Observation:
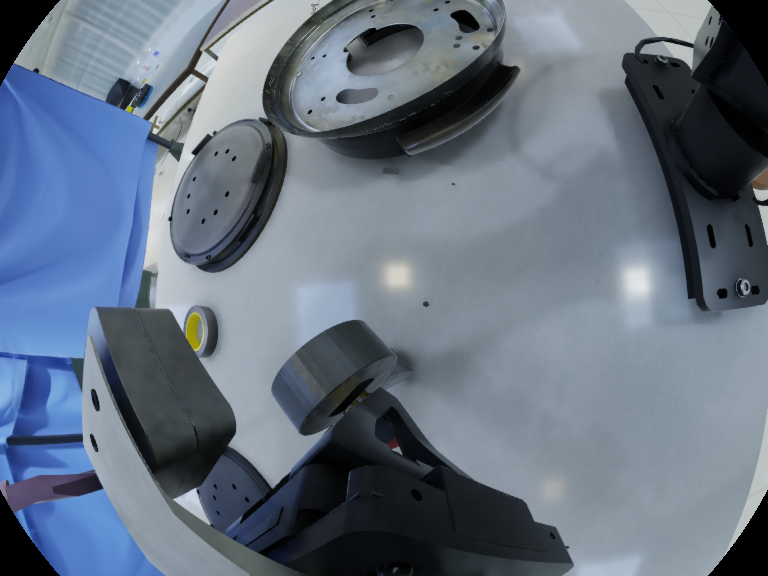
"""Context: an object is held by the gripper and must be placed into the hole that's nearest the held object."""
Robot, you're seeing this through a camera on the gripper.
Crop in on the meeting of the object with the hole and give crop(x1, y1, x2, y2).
crop(290, 340, 430, 480)
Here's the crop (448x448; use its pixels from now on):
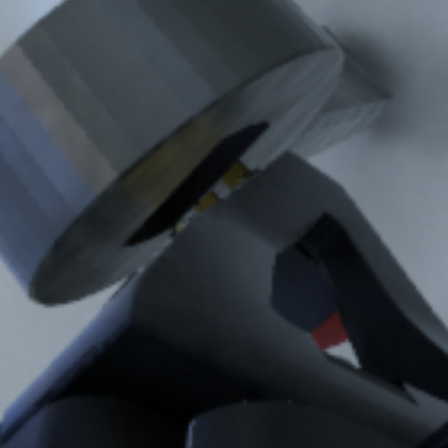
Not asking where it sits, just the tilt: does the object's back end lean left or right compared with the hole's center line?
Right
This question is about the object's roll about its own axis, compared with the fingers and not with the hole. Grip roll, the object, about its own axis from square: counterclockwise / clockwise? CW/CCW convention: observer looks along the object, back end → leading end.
Counterclockwise
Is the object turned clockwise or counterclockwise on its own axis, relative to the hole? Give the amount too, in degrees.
8 degrees counterclockwise
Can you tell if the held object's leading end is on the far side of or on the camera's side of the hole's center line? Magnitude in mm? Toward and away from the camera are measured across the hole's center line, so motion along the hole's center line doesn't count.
Hard to tell from this view: probably between 2 mm to the camera's side and 8 mm to the far side. I'd look again from closer, or from another side.
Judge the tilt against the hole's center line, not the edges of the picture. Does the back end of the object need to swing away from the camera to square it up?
No
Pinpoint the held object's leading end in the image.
(202, 199)
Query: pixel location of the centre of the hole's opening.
(196, 186)
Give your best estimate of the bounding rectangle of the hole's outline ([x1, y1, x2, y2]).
[121, 122, 270, 247]
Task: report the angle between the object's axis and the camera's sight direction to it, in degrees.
84
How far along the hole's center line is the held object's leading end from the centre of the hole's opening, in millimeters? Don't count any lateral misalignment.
1 mm
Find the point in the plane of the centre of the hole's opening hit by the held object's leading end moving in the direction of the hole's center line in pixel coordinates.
(197, 193)
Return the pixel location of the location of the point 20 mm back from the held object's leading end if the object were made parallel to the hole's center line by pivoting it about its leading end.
(285, 293)
